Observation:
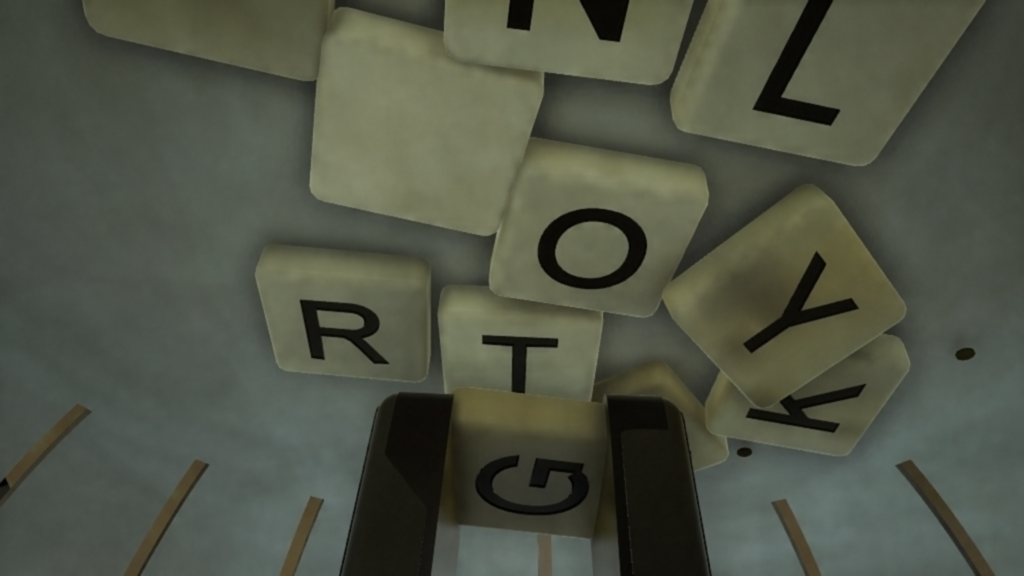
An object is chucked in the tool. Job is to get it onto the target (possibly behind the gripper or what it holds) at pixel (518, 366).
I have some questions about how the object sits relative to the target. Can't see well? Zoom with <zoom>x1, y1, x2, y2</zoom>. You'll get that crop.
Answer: <zoom>390, 190, 770, 570</zoom>
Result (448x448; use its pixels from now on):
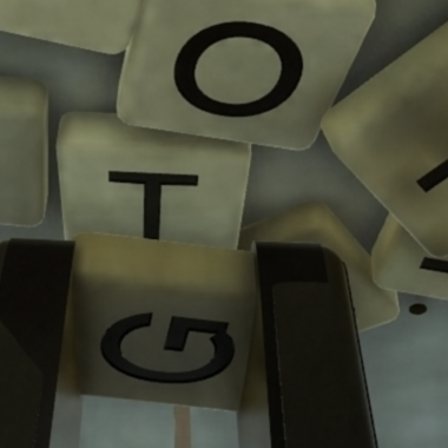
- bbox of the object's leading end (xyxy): [55, 225, 294, 373]
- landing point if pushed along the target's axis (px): (170, 195)
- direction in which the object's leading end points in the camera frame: [0.04, -0.67, 0.74]
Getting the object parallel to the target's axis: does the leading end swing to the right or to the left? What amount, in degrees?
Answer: 0 deg
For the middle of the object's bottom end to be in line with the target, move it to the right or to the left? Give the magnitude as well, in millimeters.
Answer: left, 1.9 mm
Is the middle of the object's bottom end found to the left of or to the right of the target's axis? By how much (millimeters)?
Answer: right, 1.9 mm
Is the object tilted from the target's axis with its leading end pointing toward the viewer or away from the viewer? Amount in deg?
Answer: away, 5 deg
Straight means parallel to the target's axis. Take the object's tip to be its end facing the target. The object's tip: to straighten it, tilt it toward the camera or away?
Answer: Toward, by 5°.
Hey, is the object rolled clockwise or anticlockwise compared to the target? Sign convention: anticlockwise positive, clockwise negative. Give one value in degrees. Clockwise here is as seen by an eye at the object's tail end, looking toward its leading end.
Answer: -7
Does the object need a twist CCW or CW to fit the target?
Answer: It needs a 7° twist CCW.
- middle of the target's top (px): (151, 208)
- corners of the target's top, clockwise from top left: (53, 142), (254, 152), (236, 264), (63, 255)
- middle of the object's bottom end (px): (166, 305)
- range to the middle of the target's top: 9.2 cm
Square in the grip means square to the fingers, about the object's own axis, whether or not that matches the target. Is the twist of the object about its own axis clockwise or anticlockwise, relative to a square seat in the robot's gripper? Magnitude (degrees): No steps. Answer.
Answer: clockwise, 7 deg
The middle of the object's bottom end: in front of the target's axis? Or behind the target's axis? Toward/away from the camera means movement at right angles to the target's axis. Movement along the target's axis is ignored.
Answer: in front
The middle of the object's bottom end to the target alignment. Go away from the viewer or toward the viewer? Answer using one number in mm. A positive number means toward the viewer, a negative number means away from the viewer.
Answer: -2.3
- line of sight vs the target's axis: 53 deg
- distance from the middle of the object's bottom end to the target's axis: 3.0 mm
